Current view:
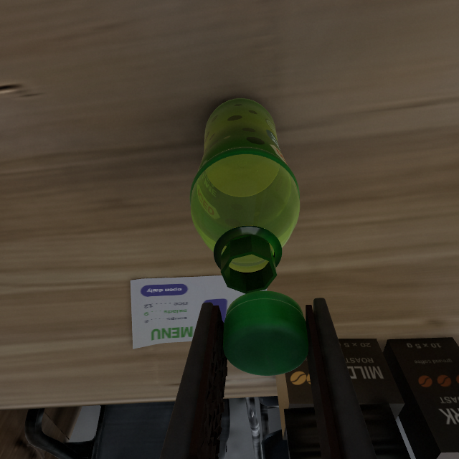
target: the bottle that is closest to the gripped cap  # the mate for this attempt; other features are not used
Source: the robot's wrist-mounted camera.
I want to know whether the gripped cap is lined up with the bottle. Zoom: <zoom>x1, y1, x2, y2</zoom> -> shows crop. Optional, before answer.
<zoom>170, 220, 360, 410</zoom>
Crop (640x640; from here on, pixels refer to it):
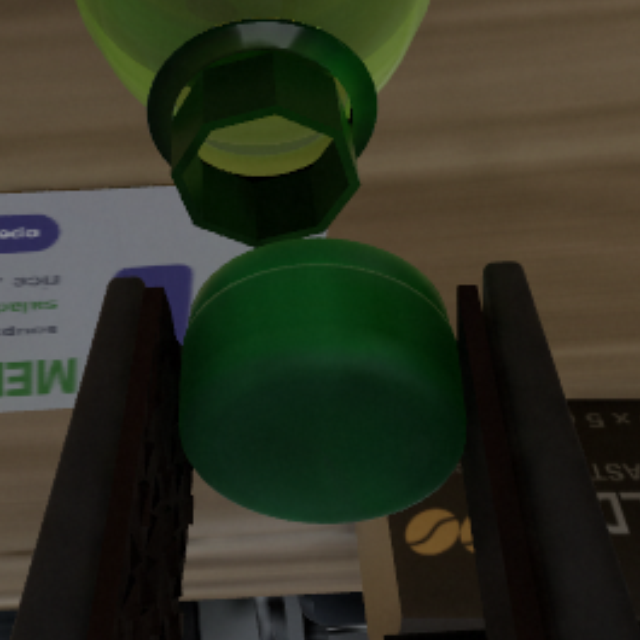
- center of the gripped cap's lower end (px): (317, 329)
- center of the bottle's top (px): (265, 180)
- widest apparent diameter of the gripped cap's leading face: 260 px
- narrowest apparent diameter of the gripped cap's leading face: 174 px
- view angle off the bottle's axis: 42.4 degrees
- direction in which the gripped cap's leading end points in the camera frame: [0.06, -0.56, 0.82]
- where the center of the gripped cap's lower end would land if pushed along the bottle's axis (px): (302, 189)
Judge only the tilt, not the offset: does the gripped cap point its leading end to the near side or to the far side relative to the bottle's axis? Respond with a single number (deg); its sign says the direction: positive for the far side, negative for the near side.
0.4
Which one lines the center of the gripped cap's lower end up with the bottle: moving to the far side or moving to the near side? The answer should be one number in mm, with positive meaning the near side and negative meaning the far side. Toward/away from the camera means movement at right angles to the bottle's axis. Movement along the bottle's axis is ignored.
2.0
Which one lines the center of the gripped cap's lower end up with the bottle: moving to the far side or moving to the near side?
near side
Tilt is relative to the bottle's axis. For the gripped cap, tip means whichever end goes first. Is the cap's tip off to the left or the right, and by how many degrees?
The right, 3.1°
